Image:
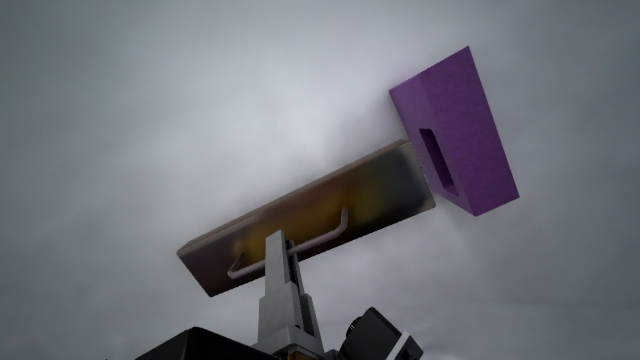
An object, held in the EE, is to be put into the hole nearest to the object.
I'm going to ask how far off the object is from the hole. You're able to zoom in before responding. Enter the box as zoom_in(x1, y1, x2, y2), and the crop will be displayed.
zoom_in(170, 0, 530, 360)
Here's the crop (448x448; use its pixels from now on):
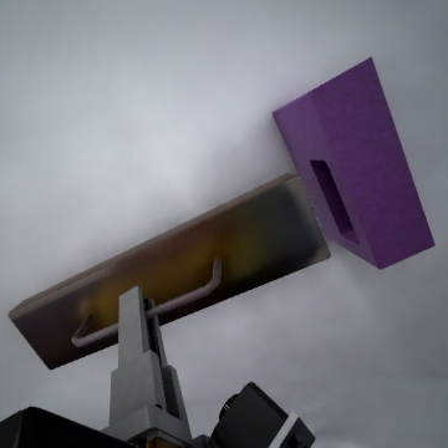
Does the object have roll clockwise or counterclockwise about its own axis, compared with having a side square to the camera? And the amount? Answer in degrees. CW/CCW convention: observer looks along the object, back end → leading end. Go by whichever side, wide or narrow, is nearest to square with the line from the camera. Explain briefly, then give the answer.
Across its leading end, its midline runs from [294, 172] to [326, 251]
Square to the camera, that would run from [290, 174] to [332, 254]
So it's rolled about 21° clockwise
Answer: clockwise, 21 deg
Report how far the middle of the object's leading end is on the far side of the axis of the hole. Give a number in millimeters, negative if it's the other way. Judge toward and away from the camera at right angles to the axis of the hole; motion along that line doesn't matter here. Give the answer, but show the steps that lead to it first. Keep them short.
Leading end at [311, 213], hole at [334, 201]
Gap along the axis ≈ 18.1 mm
Pushed straight in, it lands at [338, 200]
Its miss has a component of 4.3 px toward the camera
Scale that way ≈ 0.61 px/mm
Offset = 4.3 / 0.61 = 7.0 mm
Answer: -7.0
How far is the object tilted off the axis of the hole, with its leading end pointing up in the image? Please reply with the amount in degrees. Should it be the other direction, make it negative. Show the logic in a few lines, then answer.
Leading end at [311, 213]
50 mm back along its center line: [238, 245]
If it were straight, that would be at [240, 248]
The difference has a component of 3.3 px up in the image
At about 1.51 px/mm, that's 3.3 / 1.51 = 2.2 mm
Its back end leans asin(2.2 / 50) = 3° that way, so its leading end points down in the image
Answer: -3
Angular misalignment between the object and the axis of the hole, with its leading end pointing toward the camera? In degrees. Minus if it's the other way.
3
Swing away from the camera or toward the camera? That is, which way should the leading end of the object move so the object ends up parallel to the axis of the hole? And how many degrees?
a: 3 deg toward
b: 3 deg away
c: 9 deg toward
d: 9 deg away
b
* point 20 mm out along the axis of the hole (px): [305, 216]
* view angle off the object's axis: 78 deg
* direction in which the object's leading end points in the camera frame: [0.88, -0.43, -0.20]
